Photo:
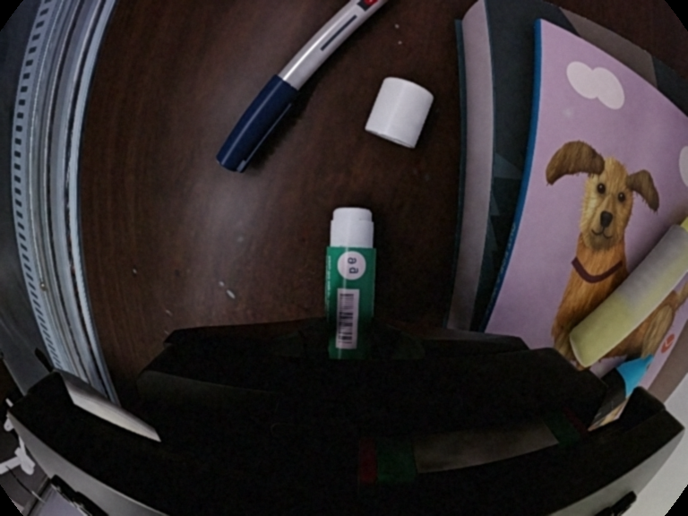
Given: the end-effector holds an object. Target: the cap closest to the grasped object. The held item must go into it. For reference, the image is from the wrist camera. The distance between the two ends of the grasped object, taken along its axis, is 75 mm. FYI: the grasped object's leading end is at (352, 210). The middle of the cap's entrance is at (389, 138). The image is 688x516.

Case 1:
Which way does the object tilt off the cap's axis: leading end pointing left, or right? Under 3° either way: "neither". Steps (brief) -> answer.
Leading end at (352, 210)
50 mm back along its center line: (348, 336)
If it were straight, that would be at (314, 310)
The difference has a component of 37.7 px right
At about 2.32 px/mm, that's 37.7 / 2.32 = 16.3 mm
Its tail end leans asin(16.3 / 50) = 19° that way, so its leading end points left
Final answer: left
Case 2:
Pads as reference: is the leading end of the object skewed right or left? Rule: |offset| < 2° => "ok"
ok
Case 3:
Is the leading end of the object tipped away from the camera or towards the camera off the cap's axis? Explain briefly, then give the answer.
If it were straight, the object would be seen about 103° from end-on
It's seen about 82° from end-on
Its tail end leans 103 - 82 = 21° towards the camera, so its leading end points away from the camera
Final answer: away
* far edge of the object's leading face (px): (354, 212)
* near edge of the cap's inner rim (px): (390, 137)
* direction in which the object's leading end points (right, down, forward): [0.04, -1.00, -0.03]
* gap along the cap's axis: 31.0 mm
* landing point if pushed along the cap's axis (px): (381, 135)
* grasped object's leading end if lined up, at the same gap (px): (360, 213)
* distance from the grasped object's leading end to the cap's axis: 3.2 mm
